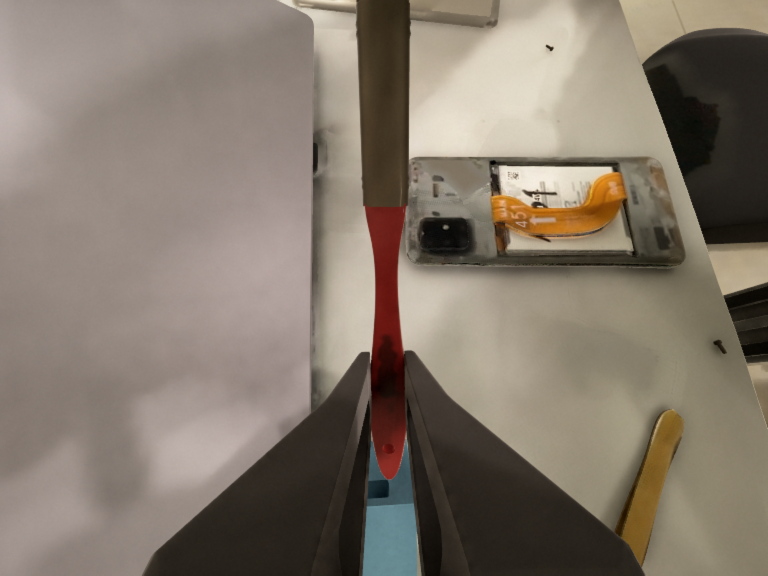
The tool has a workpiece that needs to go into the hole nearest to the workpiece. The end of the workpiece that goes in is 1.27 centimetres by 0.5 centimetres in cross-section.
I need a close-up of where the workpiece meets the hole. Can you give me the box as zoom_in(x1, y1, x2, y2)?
zoom_in(280, 350, 470, 540)
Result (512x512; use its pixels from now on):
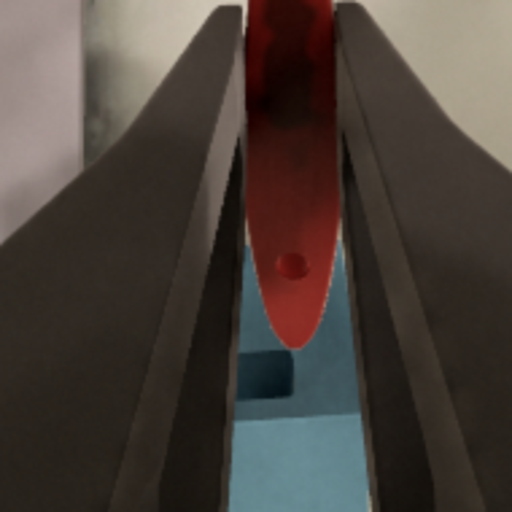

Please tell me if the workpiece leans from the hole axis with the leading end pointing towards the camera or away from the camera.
away

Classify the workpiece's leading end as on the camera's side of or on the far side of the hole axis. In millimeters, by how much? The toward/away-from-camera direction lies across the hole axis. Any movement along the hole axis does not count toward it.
0.3 mm to the far side

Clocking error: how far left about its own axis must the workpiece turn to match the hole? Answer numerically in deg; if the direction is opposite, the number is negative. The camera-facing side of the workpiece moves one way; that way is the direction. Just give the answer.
-7.2

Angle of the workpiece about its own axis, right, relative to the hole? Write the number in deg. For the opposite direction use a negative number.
-7.2

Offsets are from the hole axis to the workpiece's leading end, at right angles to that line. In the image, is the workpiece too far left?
No

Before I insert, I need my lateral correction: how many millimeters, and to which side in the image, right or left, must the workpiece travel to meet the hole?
8.0 mm, left

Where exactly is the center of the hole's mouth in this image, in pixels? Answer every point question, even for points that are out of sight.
x=237, y=376

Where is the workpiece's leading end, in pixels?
x=295, y=336

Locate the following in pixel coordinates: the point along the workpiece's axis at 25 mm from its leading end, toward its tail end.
x=292, y=185

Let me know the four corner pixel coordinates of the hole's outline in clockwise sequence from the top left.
x=181, y=356, x=292, y=349, x=296, y=397, x=179, y=404

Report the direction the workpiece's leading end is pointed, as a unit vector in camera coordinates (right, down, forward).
[0.02, 0.94, 0.34]

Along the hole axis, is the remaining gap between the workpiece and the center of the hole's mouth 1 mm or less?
no

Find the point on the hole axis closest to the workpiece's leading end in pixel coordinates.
x=235, y=342

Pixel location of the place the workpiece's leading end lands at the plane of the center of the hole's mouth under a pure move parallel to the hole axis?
x=296, y=370
